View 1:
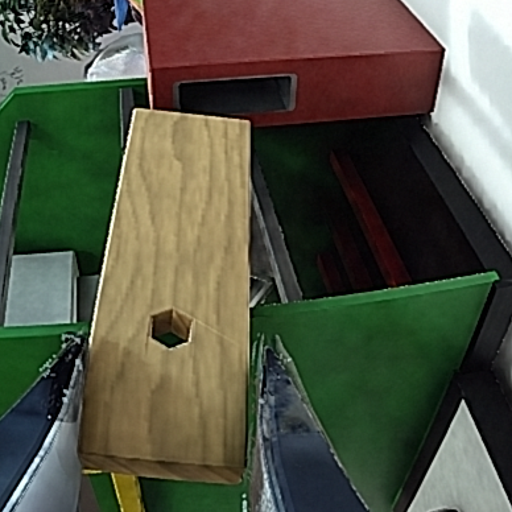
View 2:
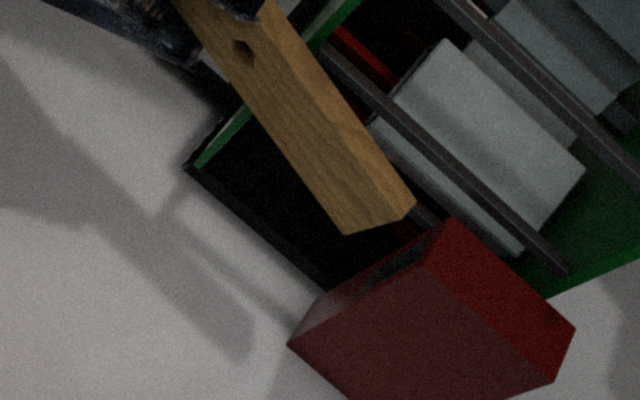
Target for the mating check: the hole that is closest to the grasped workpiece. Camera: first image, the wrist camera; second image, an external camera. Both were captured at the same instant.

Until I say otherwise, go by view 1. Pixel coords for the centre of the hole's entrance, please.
(235, 96)
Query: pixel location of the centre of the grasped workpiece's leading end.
(190, 126)
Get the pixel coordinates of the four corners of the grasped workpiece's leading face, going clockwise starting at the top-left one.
(134, 106), (250, 118), (245, 145), (133, 132)
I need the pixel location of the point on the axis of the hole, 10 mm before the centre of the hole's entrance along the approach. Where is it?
(242, 118)
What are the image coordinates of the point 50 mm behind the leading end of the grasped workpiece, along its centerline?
(172, 311)
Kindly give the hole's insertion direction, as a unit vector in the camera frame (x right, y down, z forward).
[-0.14, -0.54, 0.83]
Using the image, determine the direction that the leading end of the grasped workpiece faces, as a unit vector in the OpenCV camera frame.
[0.03, -0.64, 0.77]
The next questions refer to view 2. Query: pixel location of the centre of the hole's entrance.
(394, 265)
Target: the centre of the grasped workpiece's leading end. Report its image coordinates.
(380, 219)
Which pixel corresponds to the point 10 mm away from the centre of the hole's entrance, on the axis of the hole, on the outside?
(367, 241)
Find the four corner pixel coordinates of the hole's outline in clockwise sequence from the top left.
(374, 269), (430, 235), (415, 260), (360, 293)
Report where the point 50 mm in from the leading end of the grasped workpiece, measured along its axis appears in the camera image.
(267, 65)
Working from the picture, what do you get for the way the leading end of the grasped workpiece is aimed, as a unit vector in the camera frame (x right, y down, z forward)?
[0.58, 0.79, 0.20]
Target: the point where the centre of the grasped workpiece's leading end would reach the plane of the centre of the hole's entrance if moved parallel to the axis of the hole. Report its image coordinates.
(417, 253)
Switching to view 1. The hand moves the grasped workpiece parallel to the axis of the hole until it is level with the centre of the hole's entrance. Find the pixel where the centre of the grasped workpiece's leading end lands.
(184, 95)
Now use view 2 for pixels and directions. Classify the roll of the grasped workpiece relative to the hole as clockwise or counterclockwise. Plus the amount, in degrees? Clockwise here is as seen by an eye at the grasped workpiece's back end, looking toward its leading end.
Clockwise, 6°
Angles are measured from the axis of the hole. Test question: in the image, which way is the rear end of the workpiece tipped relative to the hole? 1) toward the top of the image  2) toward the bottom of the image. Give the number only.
1
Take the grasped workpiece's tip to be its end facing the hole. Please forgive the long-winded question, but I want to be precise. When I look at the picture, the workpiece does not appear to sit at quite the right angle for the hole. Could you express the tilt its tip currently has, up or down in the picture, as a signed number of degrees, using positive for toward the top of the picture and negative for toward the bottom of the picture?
-11°
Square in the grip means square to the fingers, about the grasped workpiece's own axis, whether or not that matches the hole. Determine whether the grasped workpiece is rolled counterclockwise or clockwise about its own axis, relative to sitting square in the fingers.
Clockwise
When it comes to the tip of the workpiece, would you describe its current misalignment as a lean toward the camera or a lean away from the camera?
Away
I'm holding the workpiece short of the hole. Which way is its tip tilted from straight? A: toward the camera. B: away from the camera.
B
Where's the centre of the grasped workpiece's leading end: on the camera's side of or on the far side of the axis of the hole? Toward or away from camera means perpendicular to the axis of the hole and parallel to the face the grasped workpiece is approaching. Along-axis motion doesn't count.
Camera's side
